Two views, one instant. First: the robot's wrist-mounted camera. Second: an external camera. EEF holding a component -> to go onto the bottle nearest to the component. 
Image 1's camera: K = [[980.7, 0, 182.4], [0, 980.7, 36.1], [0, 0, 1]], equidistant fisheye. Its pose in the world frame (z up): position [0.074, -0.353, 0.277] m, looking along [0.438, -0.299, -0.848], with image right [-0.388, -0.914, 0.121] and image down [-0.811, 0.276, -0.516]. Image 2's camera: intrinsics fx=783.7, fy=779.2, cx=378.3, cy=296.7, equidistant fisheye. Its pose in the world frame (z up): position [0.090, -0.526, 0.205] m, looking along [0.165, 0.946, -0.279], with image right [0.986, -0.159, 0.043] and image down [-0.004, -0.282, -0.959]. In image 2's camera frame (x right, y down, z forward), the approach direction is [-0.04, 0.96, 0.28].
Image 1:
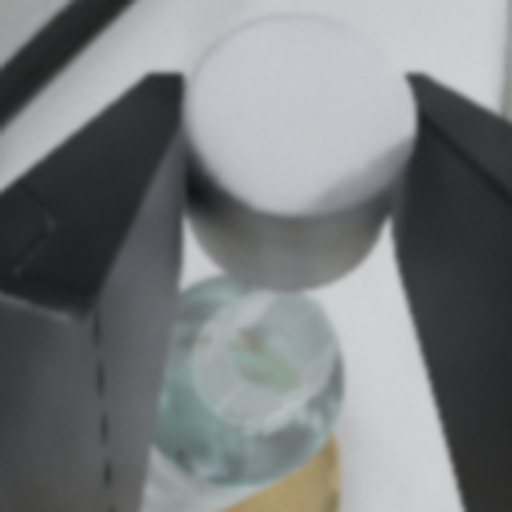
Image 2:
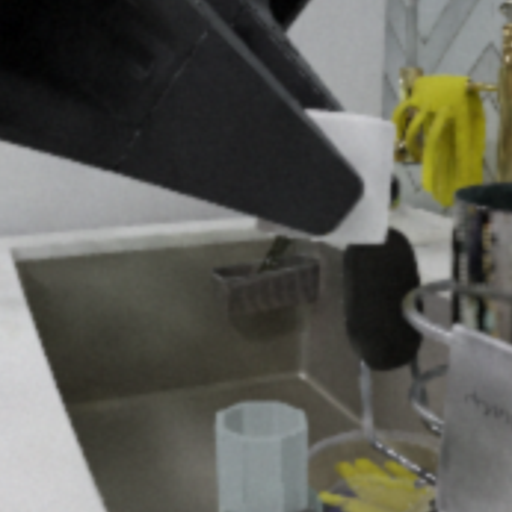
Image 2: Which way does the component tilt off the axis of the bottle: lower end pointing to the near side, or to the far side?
near side
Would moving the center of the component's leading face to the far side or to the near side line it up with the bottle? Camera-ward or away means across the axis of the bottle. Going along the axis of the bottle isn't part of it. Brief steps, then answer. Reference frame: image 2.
Image 2: lower end at x=320, y=235, bottle at x=261, y=420
Image 1: lower end at x=286, y=196, bottle at x=280, y=343
Let g be the gap along the axis, d the offset away from image 2's camera, and s the offset to the right in image 2
s ≈ 10.4 mm
In image 2 it looks 32.2 mm out along the axis: 0.9 g + 0.43 d - 0.02 s = 32.2
In image 1 it looks 12.7 mm out along the axis: 0.31 g - 0.85 d + 0.43 s = 12.7
Solving: g = 34.6 mm, d = 2.9 mm
=> near side
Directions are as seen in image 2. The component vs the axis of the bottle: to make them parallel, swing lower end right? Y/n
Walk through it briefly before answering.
Lower end at x=320, y=235
20 mm back along its center line: x=331, y=123
If it were straight, that would be at x=323, y=122
The difference has a component of 9.0 px right
At about 5.78 px/mm, that's 9.0 / 5.78 = 1.6 mm
Its tail end leans asin(1.6 / 20) = 5° that way, so its lower end points left
=> yes
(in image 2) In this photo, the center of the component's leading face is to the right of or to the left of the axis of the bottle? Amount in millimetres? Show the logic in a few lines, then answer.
Lower end at x=320, y=235, bottle at x=261, y=420
Gap along the axis ≈ 34.4 mm
Pushed straight on, it lands at x=316, y=413
Its miss has a component of 55.5 px right
Scale that way ≈ 5.34 px/mm
Offset = 55.5 / 5.34 = 10.4 mm
=> right, 10.4 mm
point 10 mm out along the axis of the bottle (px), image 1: x=296, y=326
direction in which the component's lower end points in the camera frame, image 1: [0.03, 0.54, 0.84]
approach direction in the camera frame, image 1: [-0.12, 0.52, 0.85]
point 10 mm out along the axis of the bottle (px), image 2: x=260, y=370
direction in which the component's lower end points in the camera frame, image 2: [-0.11, 0.98, 0.14]
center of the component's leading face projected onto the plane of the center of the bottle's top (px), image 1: x=234, y=284
